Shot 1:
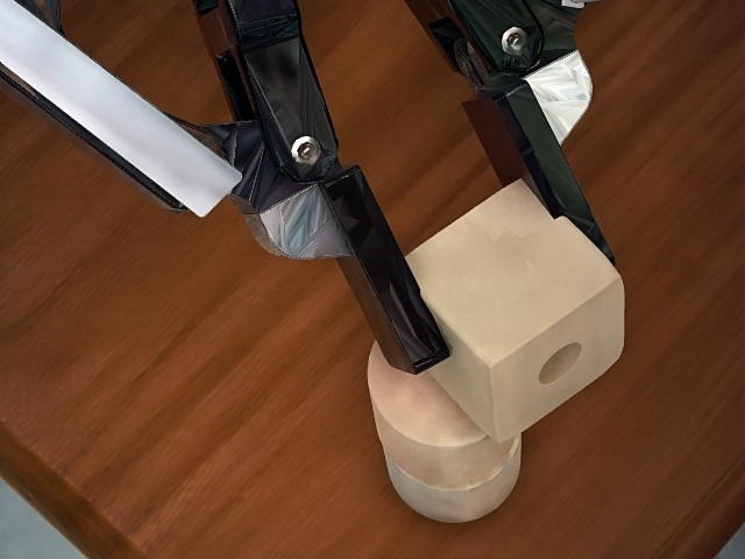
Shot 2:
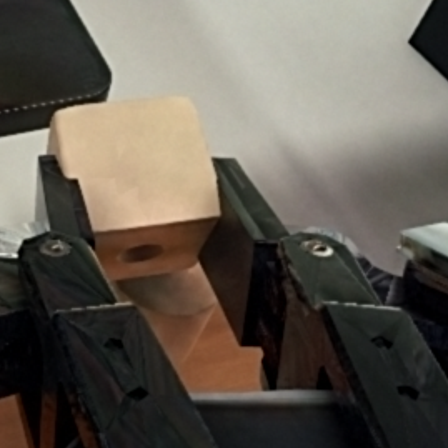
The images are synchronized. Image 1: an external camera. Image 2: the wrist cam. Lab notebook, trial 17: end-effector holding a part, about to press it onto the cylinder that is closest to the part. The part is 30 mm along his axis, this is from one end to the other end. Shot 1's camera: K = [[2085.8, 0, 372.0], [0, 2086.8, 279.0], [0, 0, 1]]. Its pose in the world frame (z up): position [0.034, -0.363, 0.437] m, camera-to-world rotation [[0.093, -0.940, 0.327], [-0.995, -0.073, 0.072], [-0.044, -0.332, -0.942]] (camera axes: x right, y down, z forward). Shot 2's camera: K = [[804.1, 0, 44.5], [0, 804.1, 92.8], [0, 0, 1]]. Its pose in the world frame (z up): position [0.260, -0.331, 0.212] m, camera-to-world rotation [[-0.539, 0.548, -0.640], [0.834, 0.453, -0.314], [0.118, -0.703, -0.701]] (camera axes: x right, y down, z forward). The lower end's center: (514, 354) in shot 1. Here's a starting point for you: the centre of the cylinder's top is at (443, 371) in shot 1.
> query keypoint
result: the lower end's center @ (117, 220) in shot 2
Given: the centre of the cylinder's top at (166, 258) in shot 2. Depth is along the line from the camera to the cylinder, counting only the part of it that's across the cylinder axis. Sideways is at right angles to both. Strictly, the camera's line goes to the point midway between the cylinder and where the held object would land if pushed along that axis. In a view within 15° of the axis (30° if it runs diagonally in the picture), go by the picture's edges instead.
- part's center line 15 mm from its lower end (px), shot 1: (511, 312)
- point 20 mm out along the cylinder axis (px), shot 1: (442, 339)
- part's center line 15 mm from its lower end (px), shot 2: (126, 192)
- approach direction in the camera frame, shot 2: [-0.12, 0.70, 0.70]
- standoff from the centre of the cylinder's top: 0.0065 m
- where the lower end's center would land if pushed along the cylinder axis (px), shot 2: (111, 236)
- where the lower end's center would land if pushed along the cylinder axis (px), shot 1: (514, 364)
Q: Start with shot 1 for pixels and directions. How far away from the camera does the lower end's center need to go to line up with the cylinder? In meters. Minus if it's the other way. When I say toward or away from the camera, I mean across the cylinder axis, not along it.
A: -0.0016
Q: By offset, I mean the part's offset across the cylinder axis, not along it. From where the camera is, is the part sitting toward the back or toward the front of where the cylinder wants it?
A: back
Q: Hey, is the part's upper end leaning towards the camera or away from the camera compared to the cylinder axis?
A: away
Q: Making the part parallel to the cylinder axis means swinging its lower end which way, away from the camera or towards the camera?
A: away
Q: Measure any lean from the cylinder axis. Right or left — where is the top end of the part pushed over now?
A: It is pushed over to the left.
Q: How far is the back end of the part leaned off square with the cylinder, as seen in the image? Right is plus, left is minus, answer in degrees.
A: -4°
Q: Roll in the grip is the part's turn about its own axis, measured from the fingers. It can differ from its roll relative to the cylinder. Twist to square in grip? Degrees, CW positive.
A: +7°
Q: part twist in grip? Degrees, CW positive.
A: -7°
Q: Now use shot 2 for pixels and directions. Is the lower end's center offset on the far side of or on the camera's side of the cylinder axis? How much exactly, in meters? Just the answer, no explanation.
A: 0.0004 m to the far side
